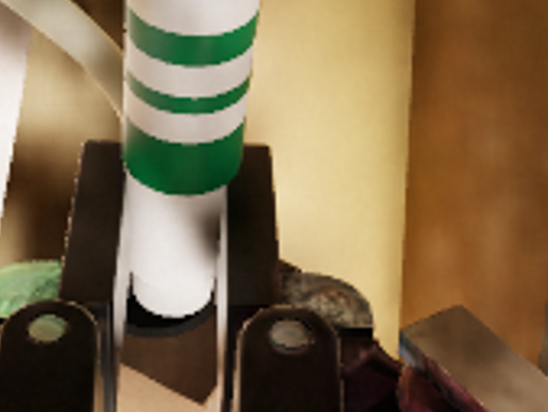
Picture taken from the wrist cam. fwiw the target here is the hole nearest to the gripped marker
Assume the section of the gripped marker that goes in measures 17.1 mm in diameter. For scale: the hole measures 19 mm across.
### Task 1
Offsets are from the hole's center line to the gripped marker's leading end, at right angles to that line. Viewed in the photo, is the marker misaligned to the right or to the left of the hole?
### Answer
Right
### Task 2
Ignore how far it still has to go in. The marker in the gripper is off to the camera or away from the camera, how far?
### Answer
To the camera, 1.9 mm.
